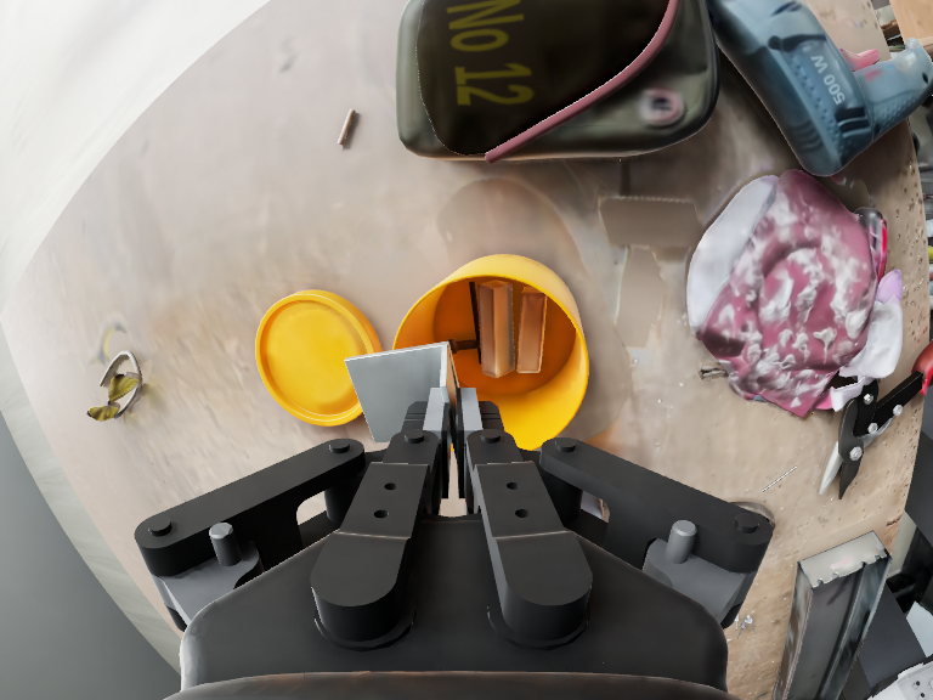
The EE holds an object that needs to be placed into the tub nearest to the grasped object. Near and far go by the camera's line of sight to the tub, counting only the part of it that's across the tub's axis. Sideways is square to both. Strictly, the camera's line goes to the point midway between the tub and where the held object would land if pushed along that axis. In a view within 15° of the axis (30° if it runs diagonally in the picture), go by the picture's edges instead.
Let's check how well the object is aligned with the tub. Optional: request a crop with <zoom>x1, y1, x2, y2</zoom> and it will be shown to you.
<zoom>150, 80, 630, 560</zoom>
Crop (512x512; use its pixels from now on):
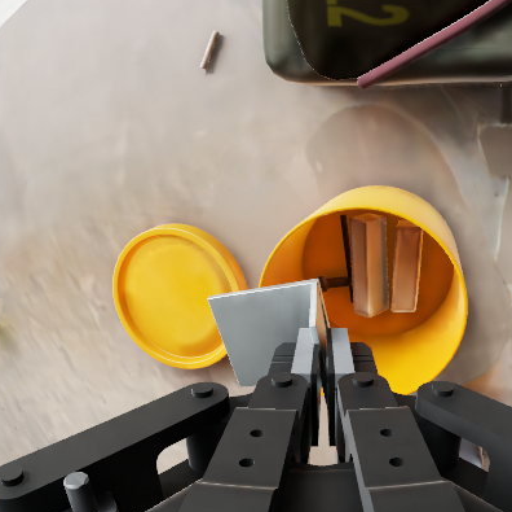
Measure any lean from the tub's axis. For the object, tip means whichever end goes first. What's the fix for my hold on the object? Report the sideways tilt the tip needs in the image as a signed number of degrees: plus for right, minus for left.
12°
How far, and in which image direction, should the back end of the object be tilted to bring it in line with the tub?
12° to the left
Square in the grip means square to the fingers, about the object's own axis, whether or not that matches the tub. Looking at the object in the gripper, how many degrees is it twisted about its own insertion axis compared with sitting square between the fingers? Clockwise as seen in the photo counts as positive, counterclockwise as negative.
-12°
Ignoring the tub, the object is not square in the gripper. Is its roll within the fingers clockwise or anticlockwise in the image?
Anticlockwise
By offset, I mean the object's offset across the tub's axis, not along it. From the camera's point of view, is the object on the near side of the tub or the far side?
The near side.
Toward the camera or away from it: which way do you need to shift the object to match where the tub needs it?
Away
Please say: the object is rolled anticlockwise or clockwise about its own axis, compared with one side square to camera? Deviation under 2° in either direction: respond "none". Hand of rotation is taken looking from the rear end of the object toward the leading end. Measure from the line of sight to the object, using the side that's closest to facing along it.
anticlockwise
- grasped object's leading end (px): (276,335)
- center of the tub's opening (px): (360,312)
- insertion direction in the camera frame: [0.20, -0.33, 0.92]
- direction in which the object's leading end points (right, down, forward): [-0.01, -0.39, 0.92]
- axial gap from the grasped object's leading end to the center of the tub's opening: 80 mm
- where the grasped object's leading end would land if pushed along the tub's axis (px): (324,270)
